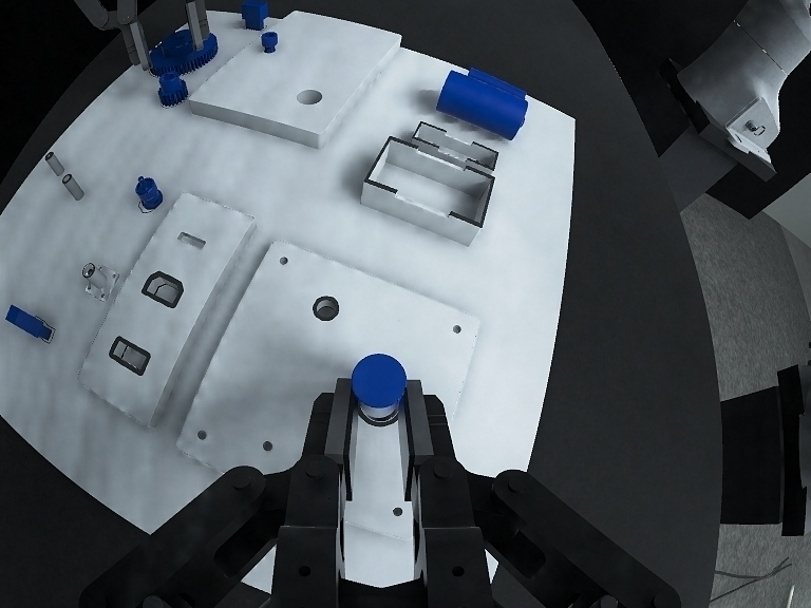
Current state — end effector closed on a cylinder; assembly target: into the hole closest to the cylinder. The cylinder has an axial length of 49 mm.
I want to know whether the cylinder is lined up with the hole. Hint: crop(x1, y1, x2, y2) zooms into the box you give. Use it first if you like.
crop(330, 340, 440, 450)
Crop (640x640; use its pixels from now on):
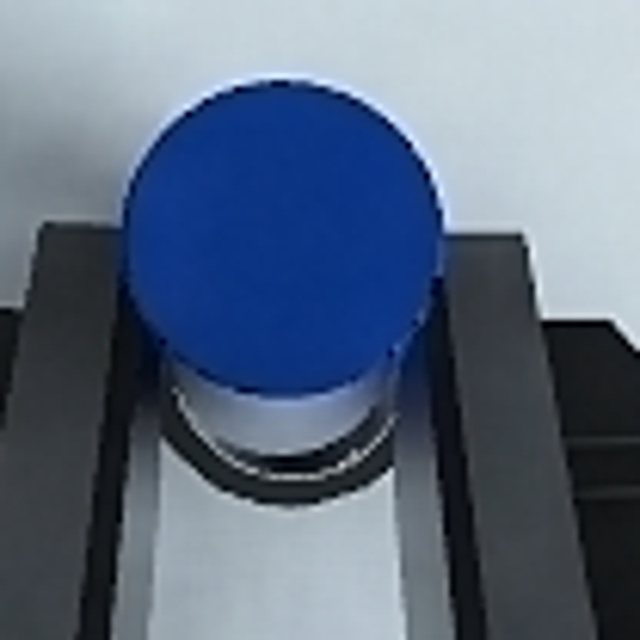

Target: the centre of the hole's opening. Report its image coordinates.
[290, 364]

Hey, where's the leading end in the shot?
[279, 343]

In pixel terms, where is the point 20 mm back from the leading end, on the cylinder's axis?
[280, 309]

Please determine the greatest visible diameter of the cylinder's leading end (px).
226

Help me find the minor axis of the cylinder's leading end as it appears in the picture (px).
220

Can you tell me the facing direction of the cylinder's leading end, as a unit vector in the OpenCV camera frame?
[-0.07, 0.35, 0.93]

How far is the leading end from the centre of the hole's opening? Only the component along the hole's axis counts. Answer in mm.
Can't tell exactly when looking along the axis: probably 0 to 17 mm. A look from the side would help.

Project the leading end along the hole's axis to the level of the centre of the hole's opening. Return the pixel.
[266, 357]

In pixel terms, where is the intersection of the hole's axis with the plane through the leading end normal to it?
[305, 350]

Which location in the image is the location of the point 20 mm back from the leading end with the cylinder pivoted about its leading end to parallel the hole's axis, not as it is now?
[317, 302]

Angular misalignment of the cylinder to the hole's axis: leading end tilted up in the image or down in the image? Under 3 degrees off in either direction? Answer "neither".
neither

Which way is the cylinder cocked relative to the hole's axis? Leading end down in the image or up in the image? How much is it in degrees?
1 degree up

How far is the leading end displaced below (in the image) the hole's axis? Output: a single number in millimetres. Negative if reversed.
0

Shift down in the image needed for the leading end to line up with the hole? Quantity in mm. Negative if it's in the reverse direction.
0

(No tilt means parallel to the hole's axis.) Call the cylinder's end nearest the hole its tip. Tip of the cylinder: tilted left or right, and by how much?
Right by 7°

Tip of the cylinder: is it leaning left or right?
Right.
